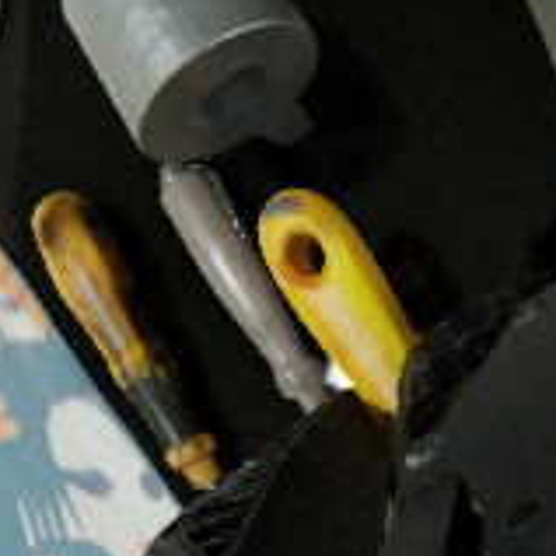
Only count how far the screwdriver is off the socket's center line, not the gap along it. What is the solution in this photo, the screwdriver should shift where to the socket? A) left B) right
B

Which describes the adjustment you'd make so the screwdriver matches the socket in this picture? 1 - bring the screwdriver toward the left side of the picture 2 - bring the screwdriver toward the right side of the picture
2

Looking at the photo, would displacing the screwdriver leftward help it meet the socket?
No
